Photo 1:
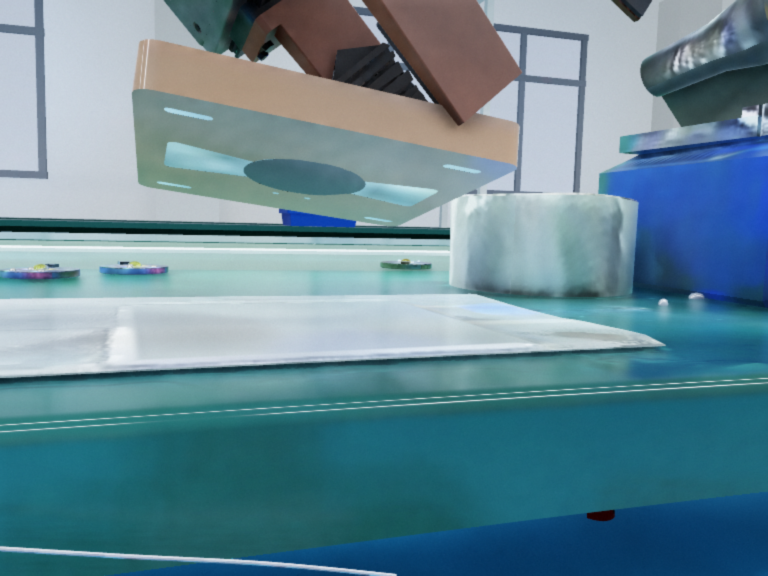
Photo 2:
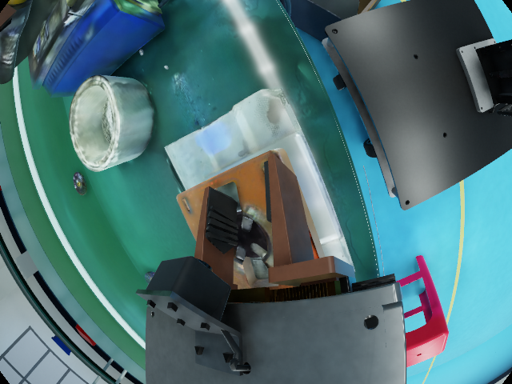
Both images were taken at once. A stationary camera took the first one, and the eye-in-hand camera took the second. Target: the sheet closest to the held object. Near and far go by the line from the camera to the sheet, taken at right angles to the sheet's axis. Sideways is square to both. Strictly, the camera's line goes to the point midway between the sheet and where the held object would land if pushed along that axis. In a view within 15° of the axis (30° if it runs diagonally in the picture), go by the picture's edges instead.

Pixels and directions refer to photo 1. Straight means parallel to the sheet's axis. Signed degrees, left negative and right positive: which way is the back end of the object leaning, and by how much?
+5°

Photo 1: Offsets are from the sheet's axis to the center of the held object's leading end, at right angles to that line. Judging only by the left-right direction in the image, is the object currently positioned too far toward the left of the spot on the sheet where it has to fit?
No

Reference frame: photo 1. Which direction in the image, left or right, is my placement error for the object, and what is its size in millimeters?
Right, 5.8 mm

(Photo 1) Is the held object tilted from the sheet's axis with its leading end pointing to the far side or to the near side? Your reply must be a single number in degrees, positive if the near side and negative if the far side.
12

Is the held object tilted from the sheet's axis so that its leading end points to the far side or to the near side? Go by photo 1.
Near side

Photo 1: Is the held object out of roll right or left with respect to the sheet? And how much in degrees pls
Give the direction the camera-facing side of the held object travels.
1° left

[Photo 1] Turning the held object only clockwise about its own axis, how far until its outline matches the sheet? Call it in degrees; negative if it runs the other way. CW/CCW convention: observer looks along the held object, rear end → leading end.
-1

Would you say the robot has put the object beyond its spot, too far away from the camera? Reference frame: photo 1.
No
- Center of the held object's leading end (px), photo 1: [303, 177]
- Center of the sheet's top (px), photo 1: [284, 317]
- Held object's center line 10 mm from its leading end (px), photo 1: [306, 148]
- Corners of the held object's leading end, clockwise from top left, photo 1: [132, 85], [523, 166], [397, 227], [135, 185]
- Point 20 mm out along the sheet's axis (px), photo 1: [285, 259]
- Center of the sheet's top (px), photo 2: [261, 214]
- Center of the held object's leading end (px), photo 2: [251, 233]
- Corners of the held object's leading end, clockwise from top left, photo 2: [184, 190], [283, 145], [332, 279], [231, 288]
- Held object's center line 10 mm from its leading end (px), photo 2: [246, 239]
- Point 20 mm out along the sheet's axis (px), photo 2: [257, 224]
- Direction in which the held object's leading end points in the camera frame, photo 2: [0.43, -0.28, 0.86]
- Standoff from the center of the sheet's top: 48.3 mm
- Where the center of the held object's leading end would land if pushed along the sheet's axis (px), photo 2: [262, 209]
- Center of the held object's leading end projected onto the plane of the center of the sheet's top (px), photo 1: [301, 318]
